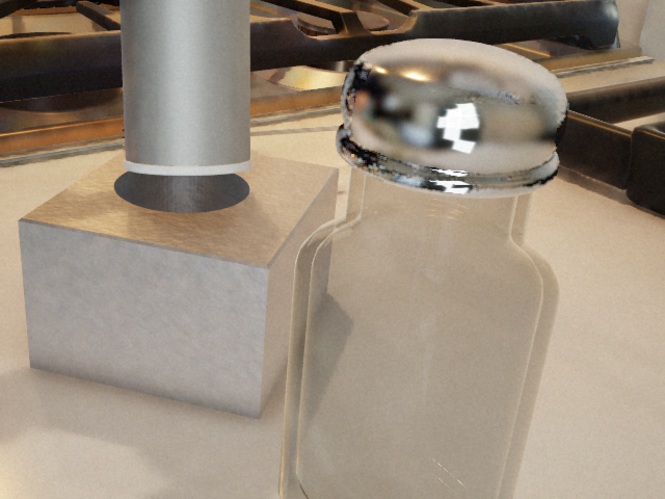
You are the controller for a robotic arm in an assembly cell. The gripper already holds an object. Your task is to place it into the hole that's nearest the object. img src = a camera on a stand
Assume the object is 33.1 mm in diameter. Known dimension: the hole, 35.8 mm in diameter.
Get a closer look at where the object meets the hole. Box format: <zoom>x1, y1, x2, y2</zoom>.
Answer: <zoom>0, 0, 330, 330</zoom>
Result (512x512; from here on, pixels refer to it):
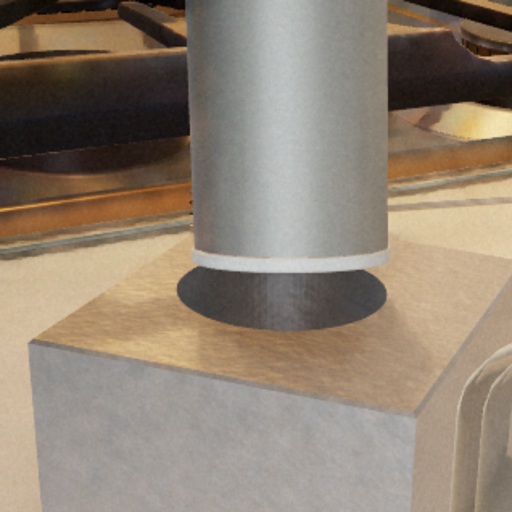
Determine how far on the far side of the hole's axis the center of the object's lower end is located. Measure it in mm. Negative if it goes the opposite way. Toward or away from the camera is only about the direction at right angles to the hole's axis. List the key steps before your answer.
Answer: Leading end at x=292, y=260, hole at x=283, y=289
Gap along the axis ≈ 6.3 mm
Pushed straight in, it lands at x=291, y=295
Its miss has a component of 5.7 px nearer to the camera
Scale that way ≈ 2.2 px/mm
Offset = 5.7 / 2.2 = 2.6 mm
=> -2.6
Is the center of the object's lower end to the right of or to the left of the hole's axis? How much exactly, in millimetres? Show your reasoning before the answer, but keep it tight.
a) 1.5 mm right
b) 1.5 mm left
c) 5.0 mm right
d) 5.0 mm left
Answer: Leading end at x=292, y=260, hole at x=283, y=289
Gap along the axis ≈ 6.3 mm
Pushed straight in, it lands at x=291, y=295
Its miss has a component of 8.7 px to the right
Scale that way ≈ 5.91 px/mm
Offset = 8.7 / 5.91 = 1.5 mm
=> a
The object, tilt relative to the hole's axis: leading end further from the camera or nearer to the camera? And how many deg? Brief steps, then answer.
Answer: If it were straight, the object would be seen about 69° from end-on
It's seen about 83° from end-on
Its rear end leans 83 - 69 = 14° further from the camera, so its leading end points nearer to the camera
=> nearer, 14°
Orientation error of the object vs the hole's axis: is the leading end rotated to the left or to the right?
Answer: right
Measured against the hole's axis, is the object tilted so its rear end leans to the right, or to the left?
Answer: left
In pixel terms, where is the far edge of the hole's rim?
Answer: x=284, y=252
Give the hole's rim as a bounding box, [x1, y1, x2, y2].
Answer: [176, 253, 387, 330]
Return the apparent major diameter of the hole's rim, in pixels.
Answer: 210 px
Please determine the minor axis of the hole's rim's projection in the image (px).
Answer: 77 px
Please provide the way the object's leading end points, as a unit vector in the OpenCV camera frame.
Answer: [-0.02, 0.98, 0.22]
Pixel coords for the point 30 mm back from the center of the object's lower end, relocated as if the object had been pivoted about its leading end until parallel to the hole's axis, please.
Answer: x=295, y=82
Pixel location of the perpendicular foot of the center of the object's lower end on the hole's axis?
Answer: x=283, y=254
